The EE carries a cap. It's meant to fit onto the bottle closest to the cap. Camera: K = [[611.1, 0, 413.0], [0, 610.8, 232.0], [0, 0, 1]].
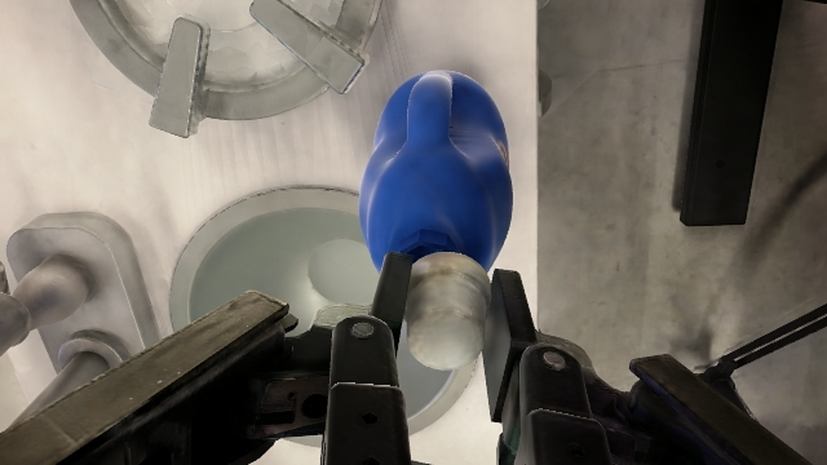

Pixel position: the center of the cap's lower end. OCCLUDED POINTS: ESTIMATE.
x=446, y=289
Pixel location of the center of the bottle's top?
x=426, y=272
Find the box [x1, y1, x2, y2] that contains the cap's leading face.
[402, 250, 491, 324]
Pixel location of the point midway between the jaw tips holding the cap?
x=447, y=292
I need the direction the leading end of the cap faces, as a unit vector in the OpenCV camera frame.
[0.07, -0.47, 0.88]
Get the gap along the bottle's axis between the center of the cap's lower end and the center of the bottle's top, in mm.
3.5
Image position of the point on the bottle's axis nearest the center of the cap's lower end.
x=425, y=278
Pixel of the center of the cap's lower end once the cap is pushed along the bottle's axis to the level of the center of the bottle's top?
x=447, y=282
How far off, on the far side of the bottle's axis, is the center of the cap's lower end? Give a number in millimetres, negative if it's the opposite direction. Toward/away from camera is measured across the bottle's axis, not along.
+2.7
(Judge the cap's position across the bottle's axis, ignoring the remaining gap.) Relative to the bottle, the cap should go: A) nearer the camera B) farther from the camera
A
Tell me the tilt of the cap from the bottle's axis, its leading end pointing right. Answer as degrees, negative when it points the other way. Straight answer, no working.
-1
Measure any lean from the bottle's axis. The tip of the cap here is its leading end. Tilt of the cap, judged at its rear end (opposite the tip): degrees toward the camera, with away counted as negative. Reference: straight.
-2°
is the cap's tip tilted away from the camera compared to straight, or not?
no
